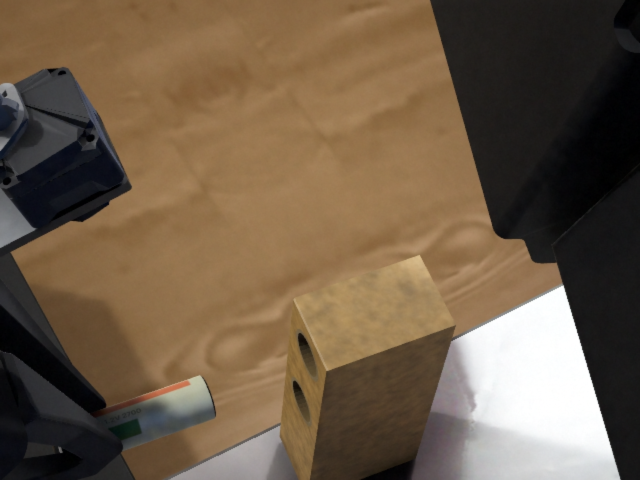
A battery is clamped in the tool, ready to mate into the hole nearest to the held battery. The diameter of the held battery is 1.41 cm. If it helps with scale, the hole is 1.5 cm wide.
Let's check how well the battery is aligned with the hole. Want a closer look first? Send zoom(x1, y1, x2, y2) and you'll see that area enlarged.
zoom(80, 170, 390, 480)
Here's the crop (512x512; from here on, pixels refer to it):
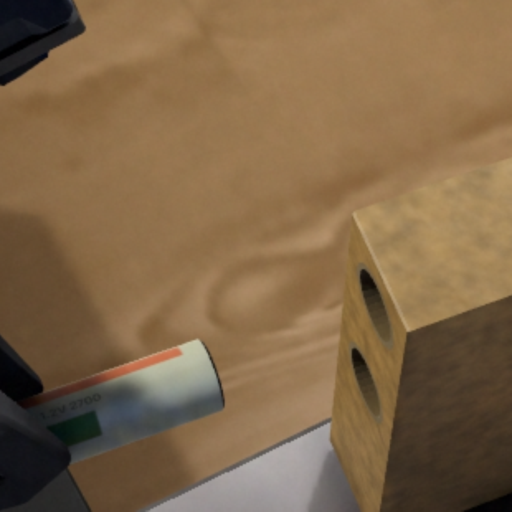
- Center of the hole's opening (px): (375, 306)
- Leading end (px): (213, 373)
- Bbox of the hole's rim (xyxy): [360, 269, 390, 343]
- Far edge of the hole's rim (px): (367, 308)
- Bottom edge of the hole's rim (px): (388, 343)
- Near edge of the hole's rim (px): (383, 303)
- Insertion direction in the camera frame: [0.92, -0.31, 0.25]
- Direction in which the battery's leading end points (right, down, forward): [0.92, -0.30, 0.27]
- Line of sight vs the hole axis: 77 degrees
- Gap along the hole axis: 34.2 mm
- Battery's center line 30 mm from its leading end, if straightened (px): (61, 427)
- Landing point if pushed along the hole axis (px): (380, 314)
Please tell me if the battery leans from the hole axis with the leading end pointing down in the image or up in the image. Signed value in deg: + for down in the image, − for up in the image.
0
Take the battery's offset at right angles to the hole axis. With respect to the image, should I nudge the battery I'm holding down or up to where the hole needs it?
up
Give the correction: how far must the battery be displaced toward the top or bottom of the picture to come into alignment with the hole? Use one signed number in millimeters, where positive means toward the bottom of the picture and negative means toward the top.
-1.9 mm
